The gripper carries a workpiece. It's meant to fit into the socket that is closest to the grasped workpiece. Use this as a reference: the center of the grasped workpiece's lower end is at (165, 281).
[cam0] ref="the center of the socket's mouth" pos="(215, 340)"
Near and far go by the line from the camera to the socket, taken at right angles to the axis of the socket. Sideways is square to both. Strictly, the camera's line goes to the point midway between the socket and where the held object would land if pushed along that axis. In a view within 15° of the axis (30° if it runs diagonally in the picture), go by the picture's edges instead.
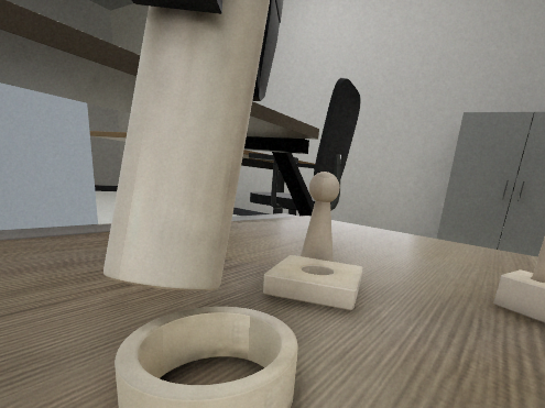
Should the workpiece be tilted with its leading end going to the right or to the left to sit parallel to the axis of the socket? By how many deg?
10° right
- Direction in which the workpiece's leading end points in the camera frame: [-0.17, 0.99, 0.01]
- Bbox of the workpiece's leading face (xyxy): [102, 272, 219, 291]
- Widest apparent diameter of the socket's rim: 144 px
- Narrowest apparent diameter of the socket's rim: 71 px
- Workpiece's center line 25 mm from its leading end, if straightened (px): (162, 191)
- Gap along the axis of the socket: 8 mm
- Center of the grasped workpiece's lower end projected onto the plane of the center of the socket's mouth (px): (166, 308)

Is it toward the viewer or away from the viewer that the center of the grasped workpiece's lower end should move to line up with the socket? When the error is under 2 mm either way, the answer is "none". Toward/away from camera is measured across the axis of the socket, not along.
Toward

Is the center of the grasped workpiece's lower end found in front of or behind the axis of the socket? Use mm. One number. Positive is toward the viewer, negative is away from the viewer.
-20

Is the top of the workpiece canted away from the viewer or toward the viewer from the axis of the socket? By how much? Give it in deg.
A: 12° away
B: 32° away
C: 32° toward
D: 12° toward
A

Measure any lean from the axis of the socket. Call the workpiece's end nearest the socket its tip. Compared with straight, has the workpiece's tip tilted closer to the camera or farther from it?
Closer to the camera.
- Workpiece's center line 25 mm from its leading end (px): (180, 194)
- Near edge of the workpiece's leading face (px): (164, 289)
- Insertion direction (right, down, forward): [-0.11, 0.96, 0.27]
